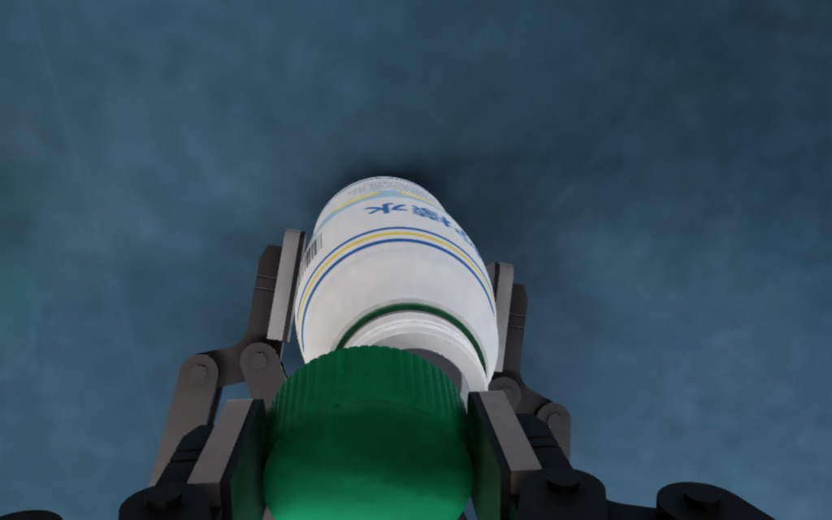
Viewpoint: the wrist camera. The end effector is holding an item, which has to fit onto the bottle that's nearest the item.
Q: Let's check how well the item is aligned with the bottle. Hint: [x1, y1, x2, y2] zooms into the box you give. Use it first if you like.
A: [150, 120, 550, 520]
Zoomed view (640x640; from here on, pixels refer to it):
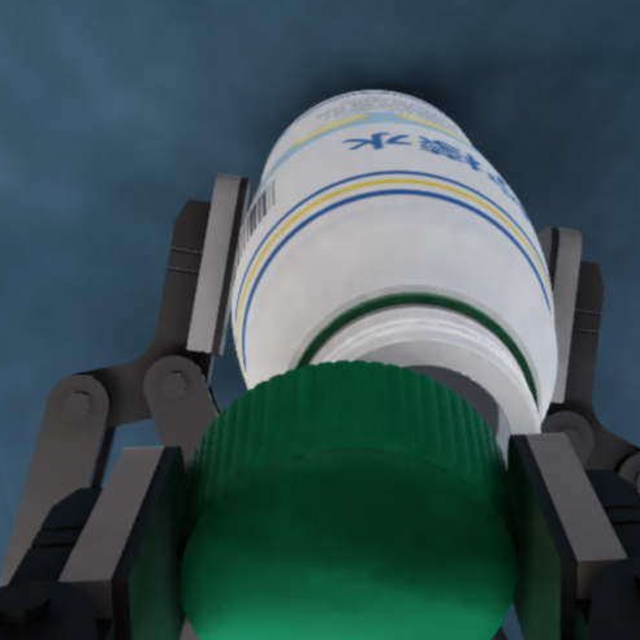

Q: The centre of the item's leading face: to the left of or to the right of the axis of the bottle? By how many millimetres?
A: left, 10.0 mm

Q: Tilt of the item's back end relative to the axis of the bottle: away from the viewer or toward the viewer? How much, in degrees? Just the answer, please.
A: away, 15°

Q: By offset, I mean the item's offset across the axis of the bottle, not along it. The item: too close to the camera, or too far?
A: Too far
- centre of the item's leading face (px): (348, 493)
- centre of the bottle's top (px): (419, 455)
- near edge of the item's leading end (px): (330, 360)
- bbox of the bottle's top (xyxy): [294, 336, 541, 569]
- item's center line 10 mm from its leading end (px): (349, 546)
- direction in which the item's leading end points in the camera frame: [-0.07, -0.45, 0.89]
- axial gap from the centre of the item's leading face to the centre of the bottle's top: 8.2 mm
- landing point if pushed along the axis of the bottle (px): (347, 468)
